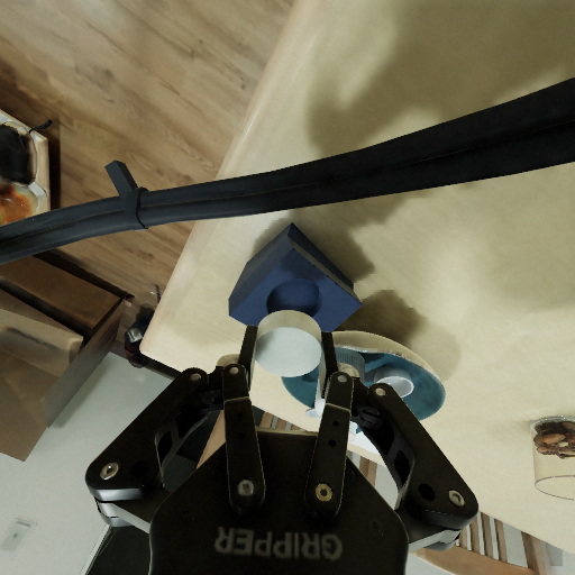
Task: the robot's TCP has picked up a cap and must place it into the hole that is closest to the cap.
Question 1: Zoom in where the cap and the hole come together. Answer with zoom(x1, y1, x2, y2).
zoom(220, 260, 360, 400)
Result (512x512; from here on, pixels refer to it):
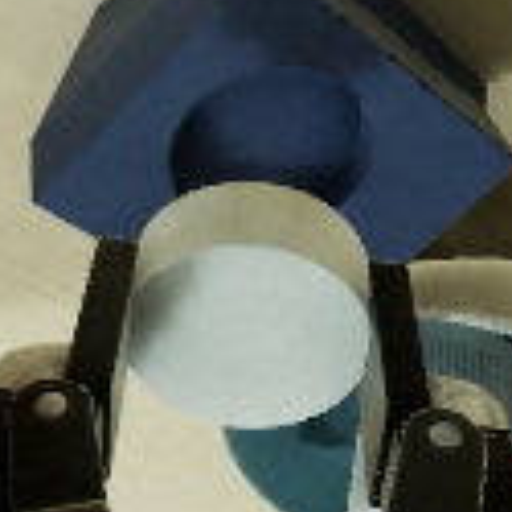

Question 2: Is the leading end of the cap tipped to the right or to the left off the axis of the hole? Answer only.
Right

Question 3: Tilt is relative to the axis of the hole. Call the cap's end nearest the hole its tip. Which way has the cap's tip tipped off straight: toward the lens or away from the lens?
Away from the lens, by 4°.

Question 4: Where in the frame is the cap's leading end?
(250, 276)

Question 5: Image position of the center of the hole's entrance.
(272, 156)

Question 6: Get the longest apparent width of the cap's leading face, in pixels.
237

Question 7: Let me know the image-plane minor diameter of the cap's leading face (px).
179

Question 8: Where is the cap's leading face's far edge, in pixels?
(276, 360)

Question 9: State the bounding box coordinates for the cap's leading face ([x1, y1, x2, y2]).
[131, 181, 368, 361]

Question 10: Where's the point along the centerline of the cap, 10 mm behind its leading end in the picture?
(248, 315)

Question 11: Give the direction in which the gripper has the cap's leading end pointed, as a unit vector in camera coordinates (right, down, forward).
[0.04, -0.54, 0.84]

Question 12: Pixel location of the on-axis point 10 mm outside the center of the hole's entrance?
(282, 184)

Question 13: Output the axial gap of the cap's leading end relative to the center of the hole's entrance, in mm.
35.7

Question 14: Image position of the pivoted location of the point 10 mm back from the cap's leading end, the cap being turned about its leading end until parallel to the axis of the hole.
(260, 315)

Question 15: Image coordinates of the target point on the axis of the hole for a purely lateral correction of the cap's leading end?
(311, 268)

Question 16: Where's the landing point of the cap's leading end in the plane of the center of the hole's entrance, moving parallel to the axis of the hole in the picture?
(219, 162)
